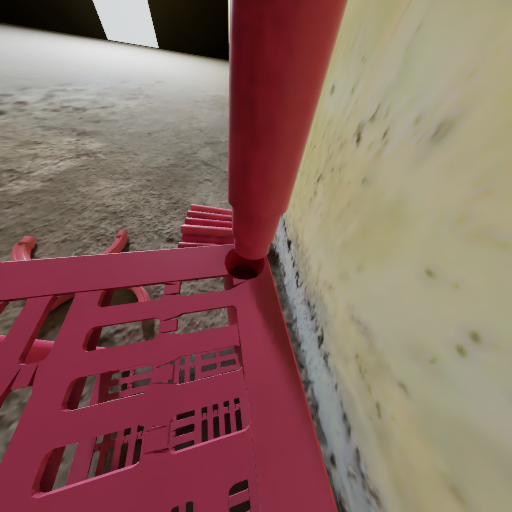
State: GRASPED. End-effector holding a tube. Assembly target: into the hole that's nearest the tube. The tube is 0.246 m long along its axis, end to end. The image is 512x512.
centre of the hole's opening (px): [244, 261]
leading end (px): [251, 247]
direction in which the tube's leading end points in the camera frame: [-0.13, 0.73, 0.67]
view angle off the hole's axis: 32 deg
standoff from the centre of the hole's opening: 0.0072 m
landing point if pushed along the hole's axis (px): [250, 255]
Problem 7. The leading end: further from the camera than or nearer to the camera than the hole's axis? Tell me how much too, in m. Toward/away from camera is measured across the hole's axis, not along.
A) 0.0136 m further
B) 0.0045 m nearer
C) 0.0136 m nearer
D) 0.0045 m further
D
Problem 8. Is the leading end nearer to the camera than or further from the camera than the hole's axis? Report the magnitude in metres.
0.0045 m further
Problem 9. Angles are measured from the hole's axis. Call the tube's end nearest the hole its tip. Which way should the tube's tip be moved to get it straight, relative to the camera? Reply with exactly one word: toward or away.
away
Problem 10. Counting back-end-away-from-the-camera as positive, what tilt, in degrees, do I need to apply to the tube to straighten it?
-13 degrees
